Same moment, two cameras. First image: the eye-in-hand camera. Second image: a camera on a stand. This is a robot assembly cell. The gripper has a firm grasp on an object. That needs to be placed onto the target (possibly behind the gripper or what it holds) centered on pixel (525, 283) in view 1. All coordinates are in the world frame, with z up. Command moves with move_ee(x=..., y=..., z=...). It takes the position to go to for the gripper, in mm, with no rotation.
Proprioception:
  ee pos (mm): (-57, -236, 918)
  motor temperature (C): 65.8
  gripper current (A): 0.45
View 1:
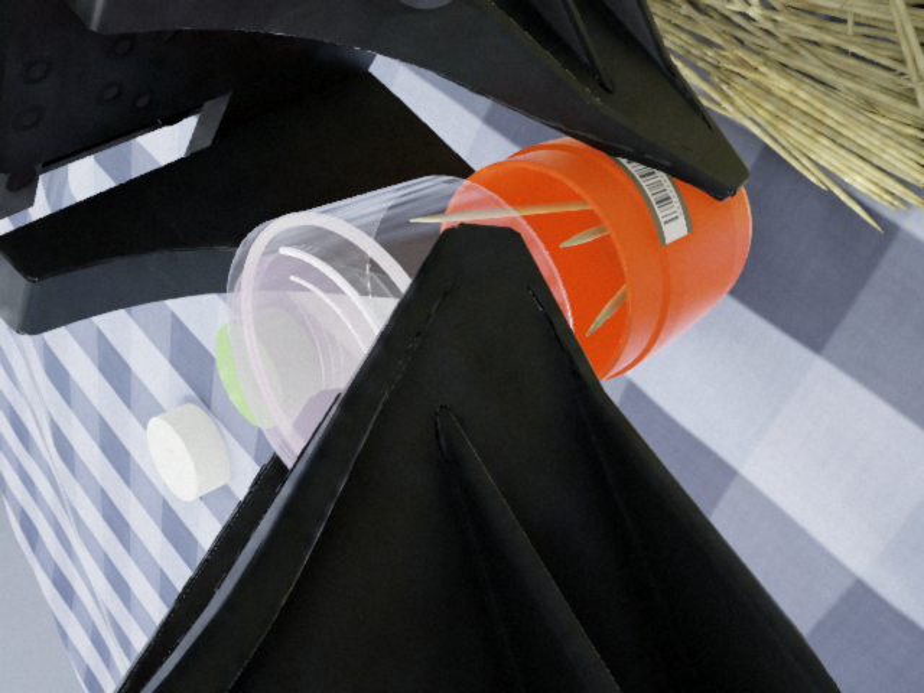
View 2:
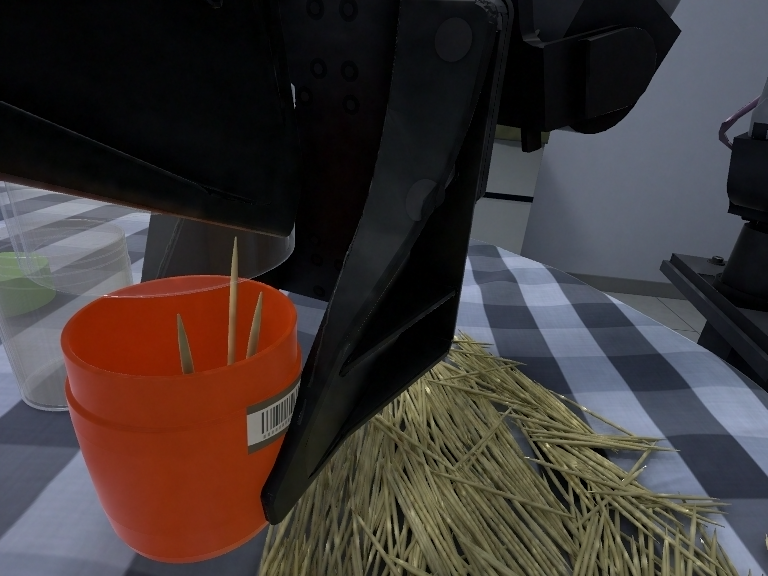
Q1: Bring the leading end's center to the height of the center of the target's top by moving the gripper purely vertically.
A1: move_ee(x=-57, y=-236, z=903)
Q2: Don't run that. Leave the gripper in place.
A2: move_ee(x=-57, y=-236, z=918)
